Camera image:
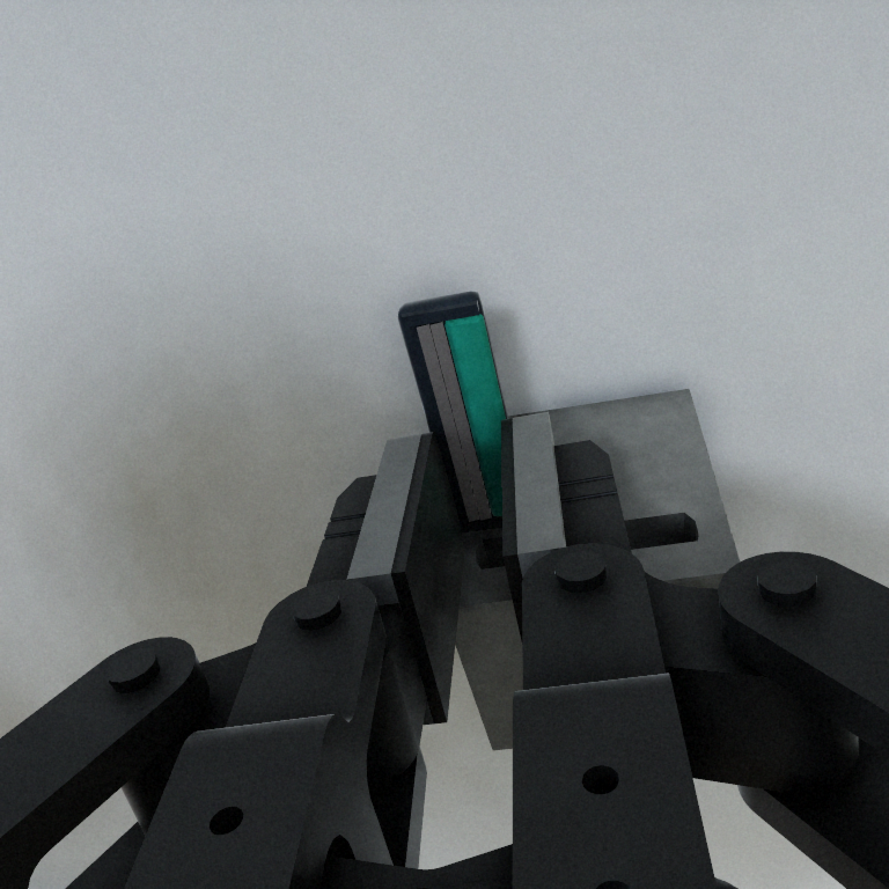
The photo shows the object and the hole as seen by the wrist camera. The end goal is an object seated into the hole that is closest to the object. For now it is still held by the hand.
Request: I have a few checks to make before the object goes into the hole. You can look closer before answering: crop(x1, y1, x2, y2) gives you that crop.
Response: crop(320, 290, 720, 690)
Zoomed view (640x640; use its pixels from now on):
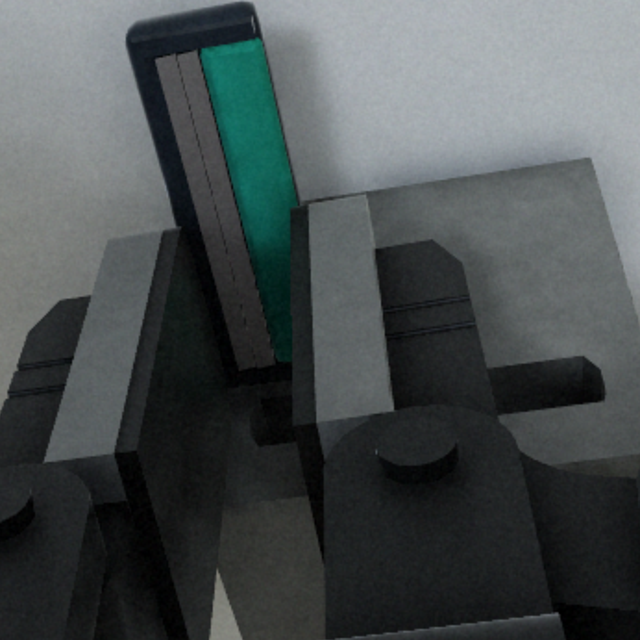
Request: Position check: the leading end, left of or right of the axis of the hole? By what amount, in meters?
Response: left, 0.0020 m
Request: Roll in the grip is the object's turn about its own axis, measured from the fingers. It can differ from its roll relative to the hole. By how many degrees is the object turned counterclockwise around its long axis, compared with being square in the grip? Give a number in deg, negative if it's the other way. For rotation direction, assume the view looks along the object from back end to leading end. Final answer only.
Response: -1
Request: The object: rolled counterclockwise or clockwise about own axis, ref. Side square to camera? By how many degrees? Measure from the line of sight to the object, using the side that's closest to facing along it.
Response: clockwise, 10 deg
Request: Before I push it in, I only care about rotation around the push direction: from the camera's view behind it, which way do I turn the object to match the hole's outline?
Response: Counterclockwise
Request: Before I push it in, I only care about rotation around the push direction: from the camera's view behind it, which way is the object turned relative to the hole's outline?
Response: Clockwise
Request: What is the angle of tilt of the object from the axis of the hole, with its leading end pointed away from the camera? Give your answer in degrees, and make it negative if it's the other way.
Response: -10
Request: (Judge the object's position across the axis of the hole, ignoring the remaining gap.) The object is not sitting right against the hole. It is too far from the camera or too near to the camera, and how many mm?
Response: Too far from the camera, by 3.3 mm.
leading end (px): [277, 368]
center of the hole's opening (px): [310, 415]
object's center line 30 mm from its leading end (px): [212, 106]
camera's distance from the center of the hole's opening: 14.6 cm
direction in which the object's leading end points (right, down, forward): [0.22, 0.79, 0.58]
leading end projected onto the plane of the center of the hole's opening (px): [284, 394]
